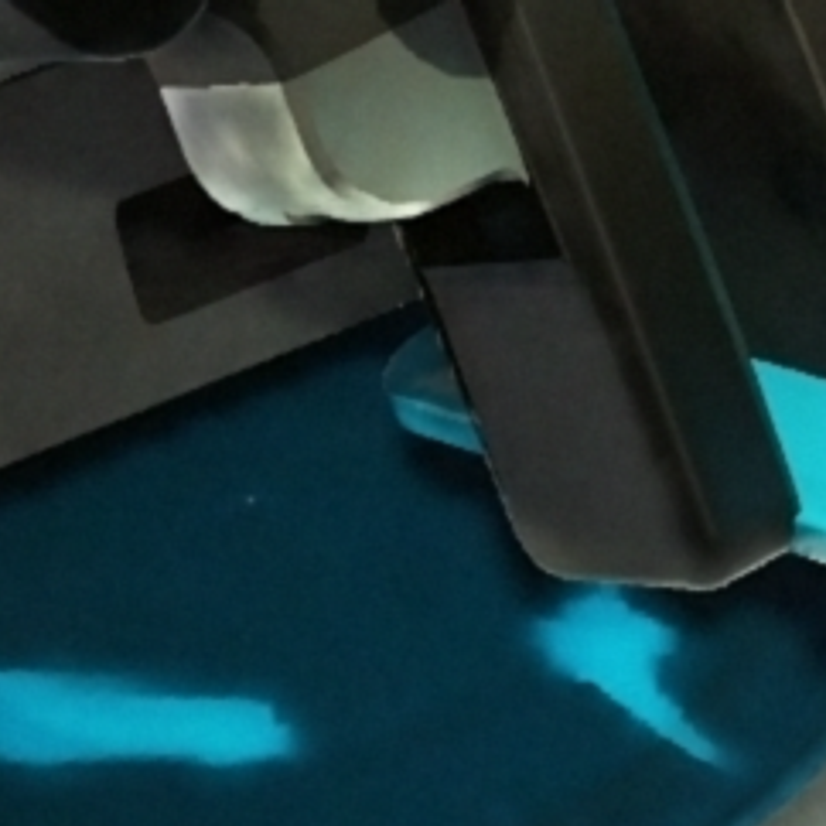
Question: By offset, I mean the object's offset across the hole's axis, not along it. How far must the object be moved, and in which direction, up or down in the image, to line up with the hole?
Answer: 6 mm up

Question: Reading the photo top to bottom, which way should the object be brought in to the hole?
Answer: Toward the top

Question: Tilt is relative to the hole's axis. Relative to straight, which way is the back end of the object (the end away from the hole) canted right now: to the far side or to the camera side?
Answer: Far side

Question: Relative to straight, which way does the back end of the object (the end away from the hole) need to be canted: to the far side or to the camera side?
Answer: Camera side

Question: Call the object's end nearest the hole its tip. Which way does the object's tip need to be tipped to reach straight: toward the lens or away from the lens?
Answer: Away from the lens, by 2°.

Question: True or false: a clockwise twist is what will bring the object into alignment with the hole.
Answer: True

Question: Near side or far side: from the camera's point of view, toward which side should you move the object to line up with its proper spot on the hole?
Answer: Far side

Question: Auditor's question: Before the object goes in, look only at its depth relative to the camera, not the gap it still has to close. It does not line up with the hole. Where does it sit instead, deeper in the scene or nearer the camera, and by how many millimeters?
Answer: Nearer the camera, 1 mm

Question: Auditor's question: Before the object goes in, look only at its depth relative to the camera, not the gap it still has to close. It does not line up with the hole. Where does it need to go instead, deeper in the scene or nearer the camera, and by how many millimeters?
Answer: Deeper in the scene, 1 mm

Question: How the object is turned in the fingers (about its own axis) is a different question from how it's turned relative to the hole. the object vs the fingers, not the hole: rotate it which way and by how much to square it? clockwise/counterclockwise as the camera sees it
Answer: clockwise, 6°

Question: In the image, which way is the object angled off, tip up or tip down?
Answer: Tip up

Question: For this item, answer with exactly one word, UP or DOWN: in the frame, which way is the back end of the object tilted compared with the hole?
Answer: DOWN
